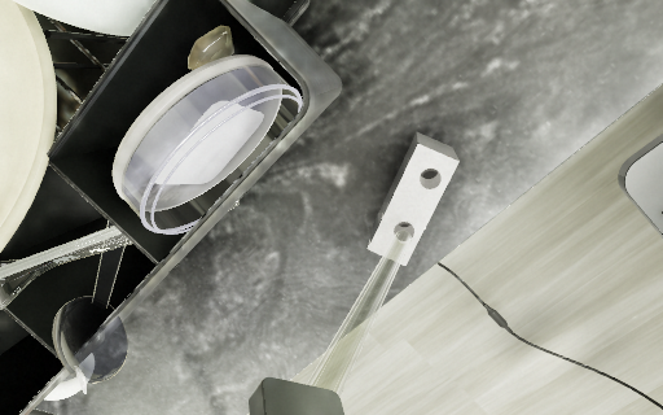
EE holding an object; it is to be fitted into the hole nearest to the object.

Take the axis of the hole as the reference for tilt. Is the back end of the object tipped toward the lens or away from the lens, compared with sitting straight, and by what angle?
Toward the lens, 4°

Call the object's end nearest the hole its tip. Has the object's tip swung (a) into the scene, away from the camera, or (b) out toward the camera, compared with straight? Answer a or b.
a

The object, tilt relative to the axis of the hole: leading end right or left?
Right
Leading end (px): (403, 237)
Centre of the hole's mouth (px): (404, 231)
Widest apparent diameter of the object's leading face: 16 px
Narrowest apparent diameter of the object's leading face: 15 px
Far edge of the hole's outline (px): (403, 241)
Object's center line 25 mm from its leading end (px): (396, 250)
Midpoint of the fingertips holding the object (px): (278, 412)
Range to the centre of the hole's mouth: 27.9 cm
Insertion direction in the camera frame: [0.16, -0.28, 0.94]
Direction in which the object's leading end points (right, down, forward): [0.29, -0.21, 0.93]
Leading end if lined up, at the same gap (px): (404, 234)
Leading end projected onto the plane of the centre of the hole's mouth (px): (403, 234)
